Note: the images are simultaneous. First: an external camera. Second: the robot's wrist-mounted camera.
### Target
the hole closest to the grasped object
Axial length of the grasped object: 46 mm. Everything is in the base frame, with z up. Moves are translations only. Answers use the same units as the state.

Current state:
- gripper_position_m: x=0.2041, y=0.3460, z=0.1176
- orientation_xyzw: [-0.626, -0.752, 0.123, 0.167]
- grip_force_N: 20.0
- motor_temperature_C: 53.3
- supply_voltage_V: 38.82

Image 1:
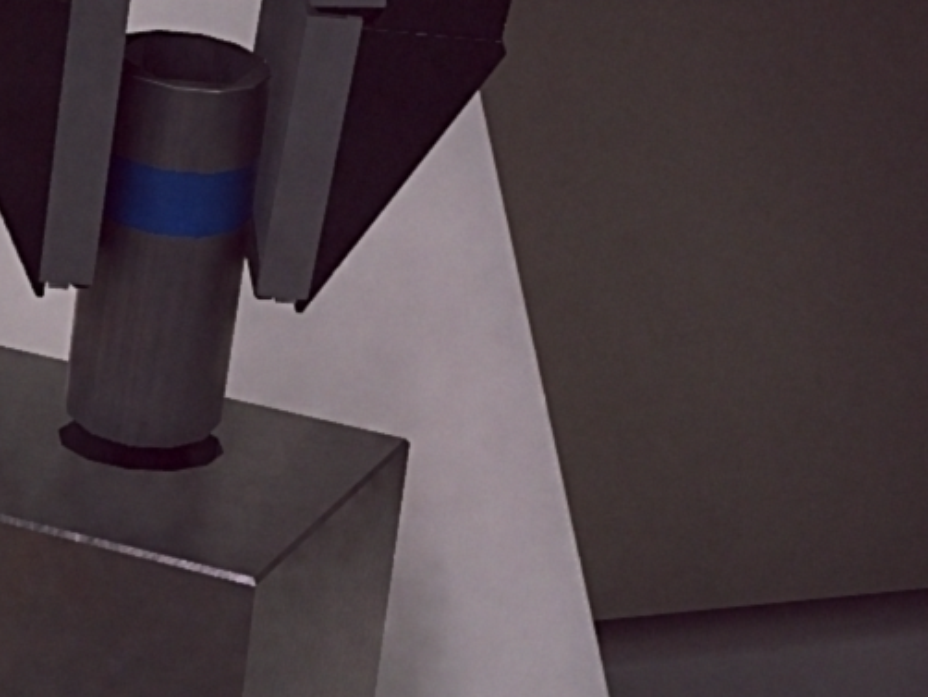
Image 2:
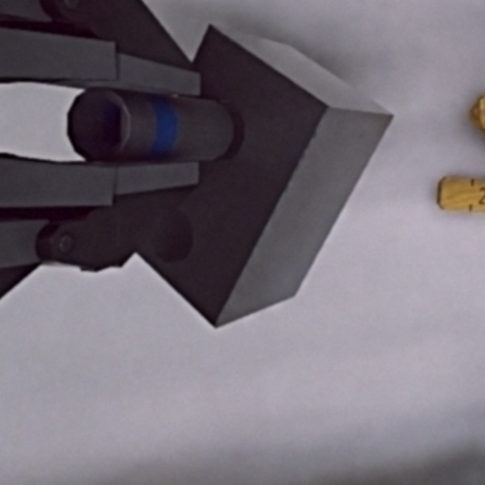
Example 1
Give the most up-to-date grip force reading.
20.0 N
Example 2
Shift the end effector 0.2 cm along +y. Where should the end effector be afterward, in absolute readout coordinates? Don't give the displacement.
x=0.2041, y=0.3480, z=0.1176
